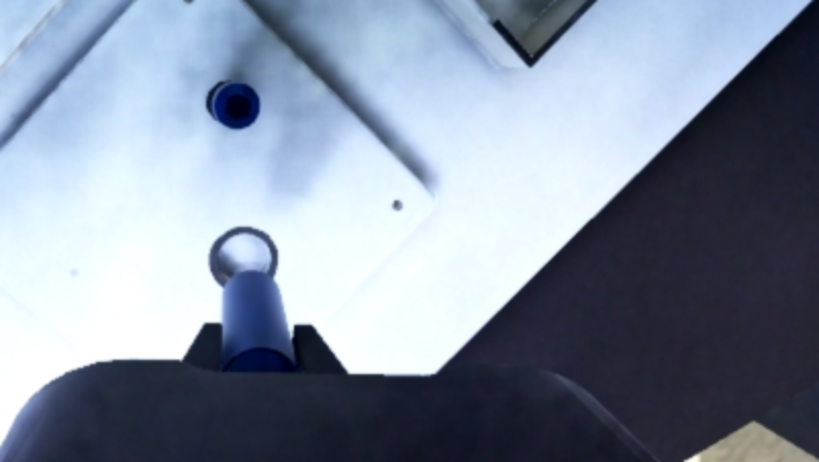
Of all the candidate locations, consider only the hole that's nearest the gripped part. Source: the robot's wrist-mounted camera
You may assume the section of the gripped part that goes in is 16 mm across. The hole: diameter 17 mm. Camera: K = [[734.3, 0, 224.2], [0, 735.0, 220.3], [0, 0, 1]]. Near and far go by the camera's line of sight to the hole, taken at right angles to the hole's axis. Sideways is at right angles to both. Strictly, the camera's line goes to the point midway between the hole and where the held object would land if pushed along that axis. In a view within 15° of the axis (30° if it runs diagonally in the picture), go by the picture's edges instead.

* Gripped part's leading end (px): (251, 298)
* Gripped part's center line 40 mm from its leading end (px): (257, 364)
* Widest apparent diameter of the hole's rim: 55 px
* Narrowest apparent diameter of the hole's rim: 52 px
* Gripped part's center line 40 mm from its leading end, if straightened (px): (278, 359)
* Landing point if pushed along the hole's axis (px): (235, 261)
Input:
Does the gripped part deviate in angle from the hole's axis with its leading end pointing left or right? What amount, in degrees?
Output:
Right, 7 deg
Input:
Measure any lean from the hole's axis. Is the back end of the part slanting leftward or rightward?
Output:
It slants leftward.
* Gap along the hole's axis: 35 mm
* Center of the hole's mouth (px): (244, 260)
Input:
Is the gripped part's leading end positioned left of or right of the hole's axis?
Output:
Left
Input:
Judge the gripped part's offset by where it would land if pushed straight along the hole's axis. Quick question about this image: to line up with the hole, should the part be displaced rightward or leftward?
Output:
It should be displaced rightward.
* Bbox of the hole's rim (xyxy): [217, 233, 271, 286]
